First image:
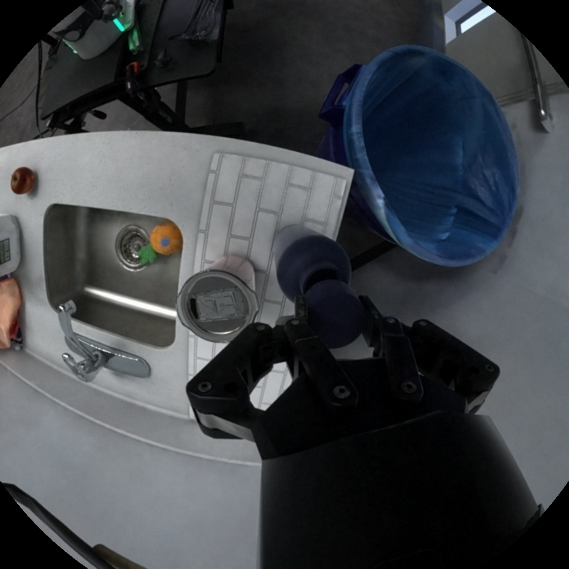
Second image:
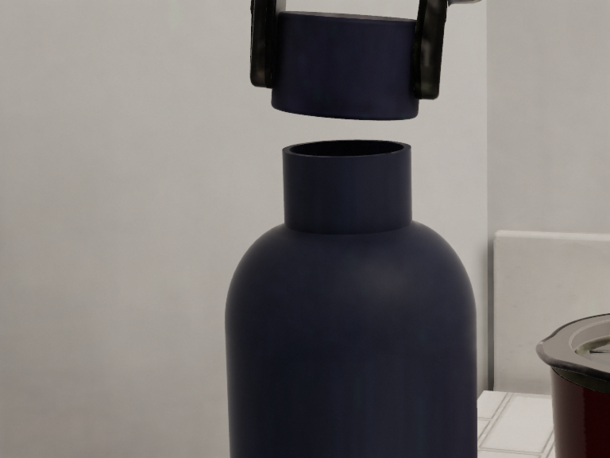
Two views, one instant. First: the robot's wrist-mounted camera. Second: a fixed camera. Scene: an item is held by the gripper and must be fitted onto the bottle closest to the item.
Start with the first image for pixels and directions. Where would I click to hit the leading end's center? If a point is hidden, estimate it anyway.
[329, 305]

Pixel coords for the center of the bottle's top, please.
[325, 288]

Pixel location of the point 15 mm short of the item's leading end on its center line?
[332, 314]

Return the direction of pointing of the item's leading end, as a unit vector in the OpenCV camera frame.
[0.02, -0.33, 0.94]

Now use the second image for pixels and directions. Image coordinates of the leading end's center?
[344, 112]

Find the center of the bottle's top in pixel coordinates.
[346, 147]

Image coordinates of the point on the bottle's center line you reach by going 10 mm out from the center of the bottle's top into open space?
[345, 112]

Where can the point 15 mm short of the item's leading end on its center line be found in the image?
[347, 59]

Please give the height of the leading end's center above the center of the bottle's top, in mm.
9.0 mm

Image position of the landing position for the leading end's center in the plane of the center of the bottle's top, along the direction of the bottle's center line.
[344, 143]

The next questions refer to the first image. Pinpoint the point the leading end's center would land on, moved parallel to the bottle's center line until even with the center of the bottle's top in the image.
[326, 301]

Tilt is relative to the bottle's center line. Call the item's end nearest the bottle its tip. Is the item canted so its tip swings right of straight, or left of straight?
Right

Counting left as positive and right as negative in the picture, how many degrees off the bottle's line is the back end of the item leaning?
5°

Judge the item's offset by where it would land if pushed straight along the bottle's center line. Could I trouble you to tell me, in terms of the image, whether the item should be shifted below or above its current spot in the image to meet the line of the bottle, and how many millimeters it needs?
Above, 10.2 mm

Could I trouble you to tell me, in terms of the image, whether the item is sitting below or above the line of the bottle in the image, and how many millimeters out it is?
Below, 10.2 mm

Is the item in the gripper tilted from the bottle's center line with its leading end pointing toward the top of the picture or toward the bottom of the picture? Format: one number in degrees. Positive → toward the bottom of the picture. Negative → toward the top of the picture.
-1

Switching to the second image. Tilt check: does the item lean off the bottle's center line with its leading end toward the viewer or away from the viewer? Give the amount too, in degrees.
Toward, 1°

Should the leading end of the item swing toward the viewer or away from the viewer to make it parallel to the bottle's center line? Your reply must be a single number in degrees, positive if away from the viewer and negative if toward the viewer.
1
